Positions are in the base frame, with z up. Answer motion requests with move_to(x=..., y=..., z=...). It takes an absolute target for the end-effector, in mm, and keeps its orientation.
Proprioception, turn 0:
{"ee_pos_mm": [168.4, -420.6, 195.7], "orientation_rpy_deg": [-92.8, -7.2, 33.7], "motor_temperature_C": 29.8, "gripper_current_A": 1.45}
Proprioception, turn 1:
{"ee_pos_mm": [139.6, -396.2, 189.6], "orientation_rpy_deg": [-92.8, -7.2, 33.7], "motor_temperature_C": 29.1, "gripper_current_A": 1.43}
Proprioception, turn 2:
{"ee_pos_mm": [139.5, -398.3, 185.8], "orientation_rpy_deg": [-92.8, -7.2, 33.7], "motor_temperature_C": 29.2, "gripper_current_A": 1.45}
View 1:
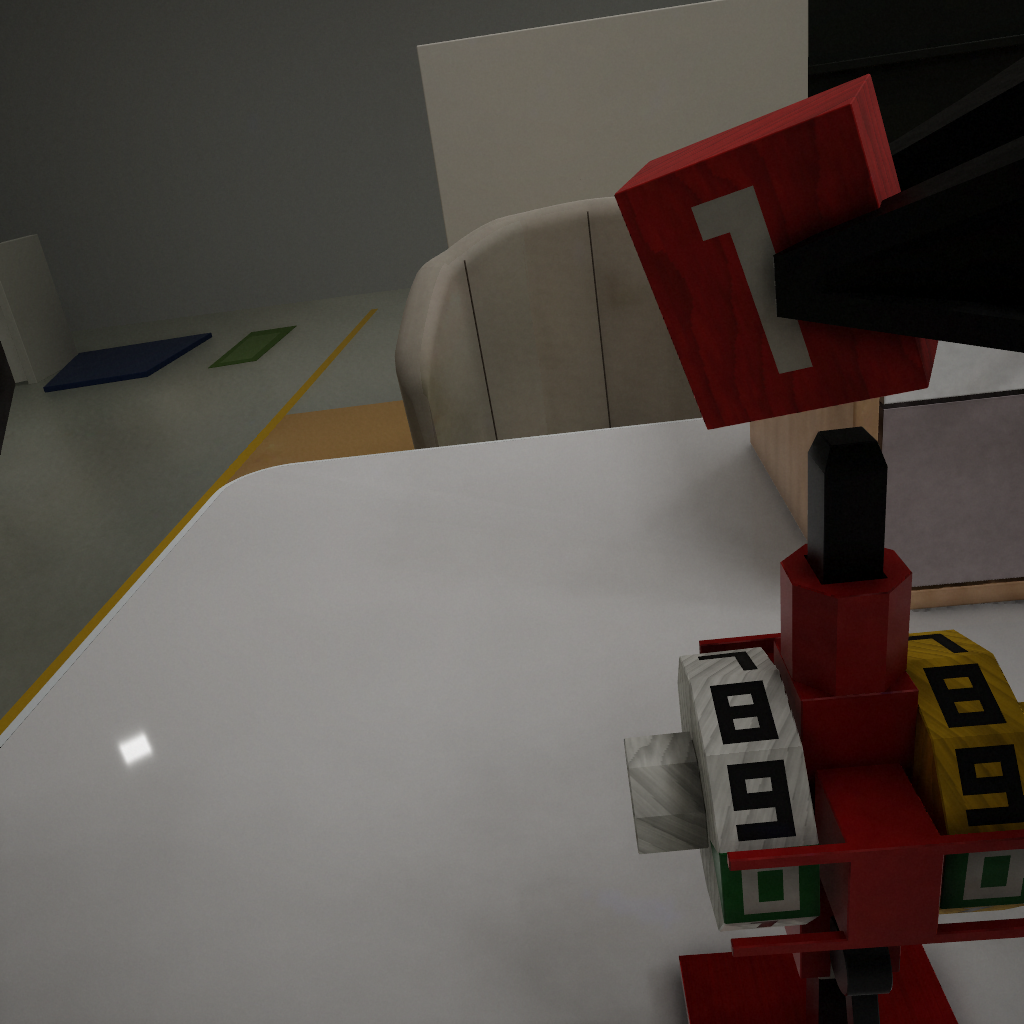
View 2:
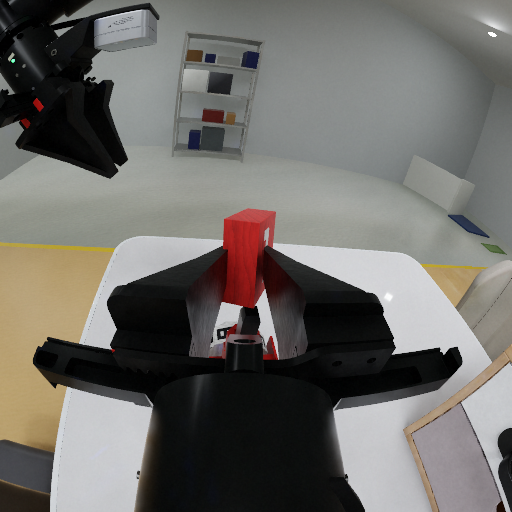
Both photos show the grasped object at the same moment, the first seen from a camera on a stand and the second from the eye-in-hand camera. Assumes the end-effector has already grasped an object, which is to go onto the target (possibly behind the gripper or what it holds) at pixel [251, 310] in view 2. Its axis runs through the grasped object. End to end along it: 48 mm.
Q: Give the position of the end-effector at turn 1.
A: [139.6, -396.2, 189.6]

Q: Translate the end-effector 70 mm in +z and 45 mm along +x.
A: move_to(x=184.5, y=-398.3, z=255.8)
